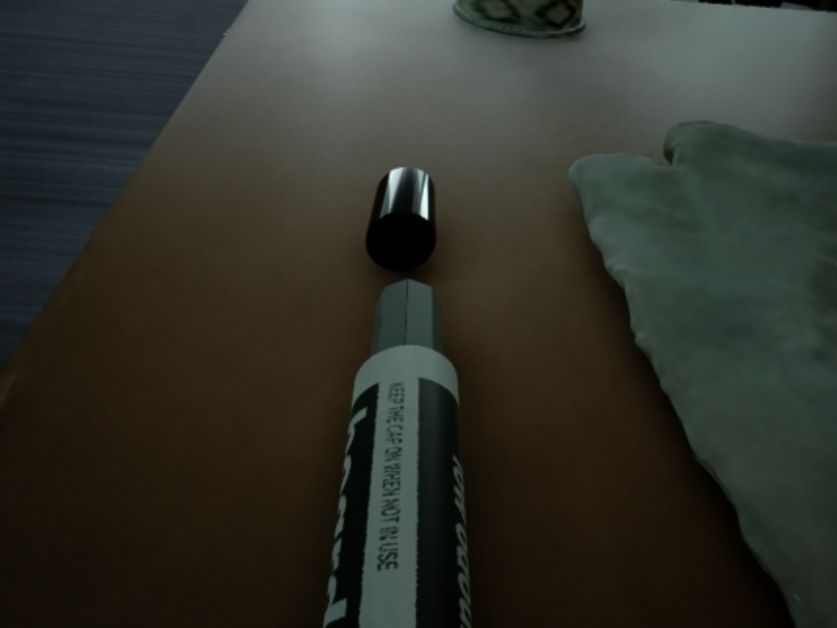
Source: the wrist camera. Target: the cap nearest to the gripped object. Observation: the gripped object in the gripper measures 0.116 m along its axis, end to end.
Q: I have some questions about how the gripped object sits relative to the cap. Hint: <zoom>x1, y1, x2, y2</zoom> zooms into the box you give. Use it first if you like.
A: <zoom>190, 100, 550, 460</zoom>
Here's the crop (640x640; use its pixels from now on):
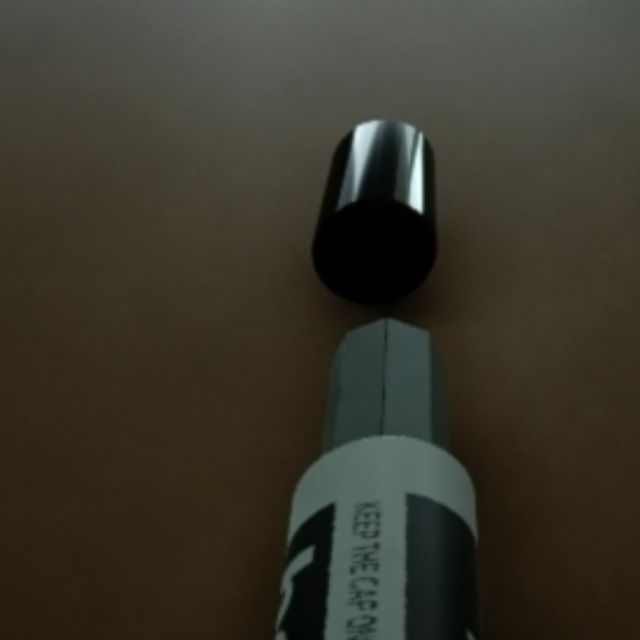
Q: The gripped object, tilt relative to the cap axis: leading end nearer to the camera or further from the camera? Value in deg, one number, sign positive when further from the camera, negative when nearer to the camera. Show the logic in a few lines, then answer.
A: Leading end at (388, 366)
30 mm back along its center line: (382, 540)
If it were straight, that would be at (374, 559)
The difference has a component of 18.6 px nearer to the camera
At about 6.96 px/mm, that's 18.6 / 6.96 = 2.7 mm
Its rear end leans asin(2.7 / 30) = 5° that way, so its leading end points further from the camera
Answer: 5
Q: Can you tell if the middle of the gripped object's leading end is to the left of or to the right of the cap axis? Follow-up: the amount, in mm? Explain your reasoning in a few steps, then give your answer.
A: Leading end at (388, 366), cap at (373, 254)
Gap along the axis ≈ 26.6 mm
Pushed straight in, it lands at (397, 244)
Its miss has a component of 22.7 px to the right
Scale that way ≈ 7.32 px/mm
Offset = 22.7 / 7.32 = 3.1 mm
Answer: 3.1 mm right
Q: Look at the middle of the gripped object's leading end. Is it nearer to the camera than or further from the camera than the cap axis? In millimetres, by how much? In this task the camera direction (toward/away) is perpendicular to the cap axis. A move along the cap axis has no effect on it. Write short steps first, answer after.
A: Leading end at (388, 366), cap at (373, 254)
Gap along the axis ≈ 26.6 mm
Pushed straight in, it lands at (397, 244)
Its miss has a component of 12.5 px nearer to the camera
Scale that way ≈ 6.17 px/mm
Offset = 12.5 / 6.17 = 2.0 mm
Answer: 2.0 mm nearer
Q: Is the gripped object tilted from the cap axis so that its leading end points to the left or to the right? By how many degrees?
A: 1 degree left
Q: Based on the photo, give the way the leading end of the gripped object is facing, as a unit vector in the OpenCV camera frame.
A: [0.01, -0.57, 0.82]
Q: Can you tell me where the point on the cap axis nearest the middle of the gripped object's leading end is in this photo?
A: (361, 377)
